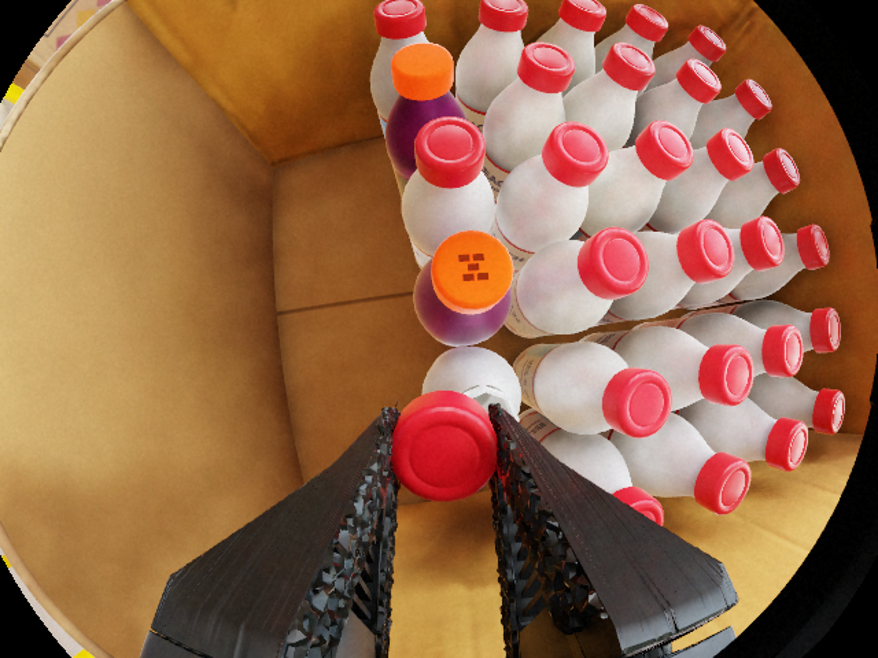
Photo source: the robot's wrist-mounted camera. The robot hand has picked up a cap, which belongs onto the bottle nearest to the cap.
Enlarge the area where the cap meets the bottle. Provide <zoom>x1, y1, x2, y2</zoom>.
<zoom>340, 300, 560, 520</zoom>
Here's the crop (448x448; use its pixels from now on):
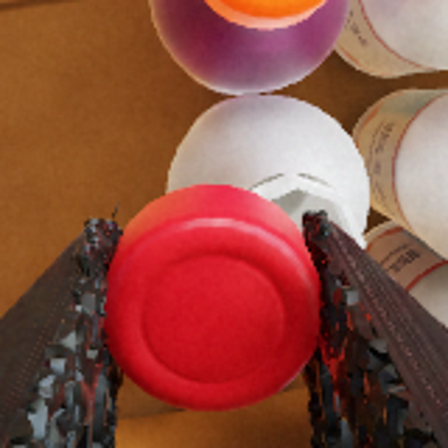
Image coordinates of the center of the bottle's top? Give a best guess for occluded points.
x=297, y=247
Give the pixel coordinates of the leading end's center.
x=211, y=281
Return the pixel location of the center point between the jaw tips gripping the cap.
x=211, y=251
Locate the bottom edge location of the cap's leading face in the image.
x=211, y=370
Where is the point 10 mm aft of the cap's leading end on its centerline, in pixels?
x=212, y=309
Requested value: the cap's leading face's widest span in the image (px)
203
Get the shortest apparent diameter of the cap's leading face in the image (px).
185
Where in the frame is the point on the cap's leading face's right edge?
x=313, y=279
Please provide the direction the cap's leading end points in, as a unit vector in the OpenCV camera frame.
[0.00, -0.06, 1.00]
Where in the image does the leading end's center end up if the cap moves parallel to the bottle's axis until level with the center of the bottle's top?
x=211, y=250
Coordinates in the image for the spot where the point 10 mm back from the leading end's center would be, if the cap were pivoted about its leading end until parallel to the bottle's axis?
x=211, y=301
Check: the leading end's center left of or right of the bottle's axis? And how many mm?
15.1 mm left
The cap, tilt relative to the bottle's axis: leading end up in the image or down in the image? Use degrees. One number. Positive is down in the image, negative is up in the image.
-6
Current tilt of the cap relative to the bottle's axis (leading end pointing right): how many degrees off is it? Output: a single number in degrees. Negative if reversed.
-1
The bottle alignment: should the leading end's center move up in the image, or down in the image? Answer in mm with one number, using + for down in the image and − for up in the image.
-0.2
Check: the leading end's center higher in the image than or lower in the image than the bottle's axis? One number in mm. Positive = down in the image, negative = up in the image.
+0.2
